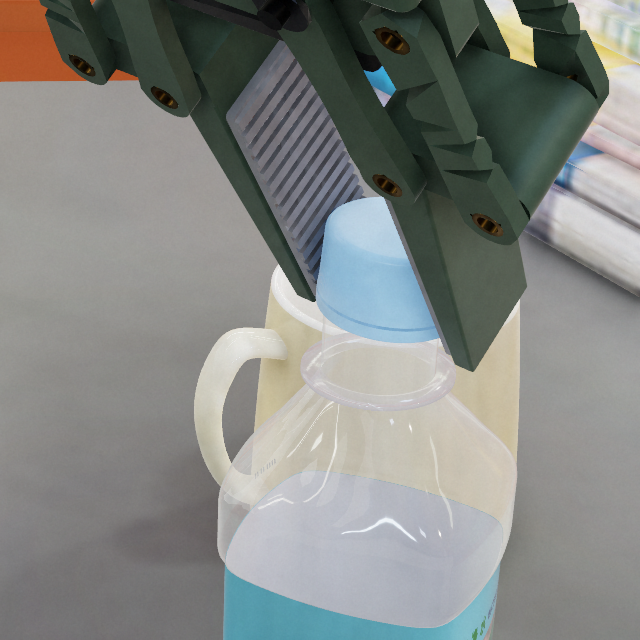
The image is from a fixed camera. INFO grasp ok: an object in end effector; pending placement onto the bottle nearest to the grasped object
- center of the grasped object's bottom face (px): (389, 306)
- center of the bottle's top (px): (378, 366)
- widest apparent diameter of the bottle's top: 153 px
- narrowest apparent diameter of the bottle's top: 74 px
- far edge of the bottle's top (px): (381, 329)
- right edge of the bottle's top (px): (456, 371)
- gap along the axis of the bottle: 13.9 mm
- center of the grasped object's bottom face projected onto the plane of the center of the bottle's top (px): (385, 363)
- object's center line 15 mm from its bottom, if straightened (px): (393, 242)

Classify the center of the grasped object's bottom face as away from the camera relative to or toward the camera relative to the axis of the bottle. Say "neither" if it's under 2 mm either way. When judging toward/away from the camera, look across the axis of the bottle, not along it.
neither

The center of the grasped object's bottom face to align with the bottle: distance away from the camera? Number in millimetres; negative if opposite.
-1.3

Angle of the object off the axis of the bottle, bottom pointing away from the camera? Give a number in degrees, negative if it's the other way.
+2.1

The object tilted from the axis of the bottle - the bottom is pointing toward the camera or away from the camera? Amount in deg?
away, 2.1°

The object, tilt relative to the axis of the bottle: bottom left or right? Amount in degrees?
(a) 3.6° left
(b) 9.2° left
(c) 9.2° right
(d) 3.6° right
a

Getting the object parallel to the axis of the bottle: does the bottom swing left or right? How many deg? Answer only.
right, 3.6°
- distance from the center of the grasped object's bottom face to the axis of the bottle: 1.9 mm
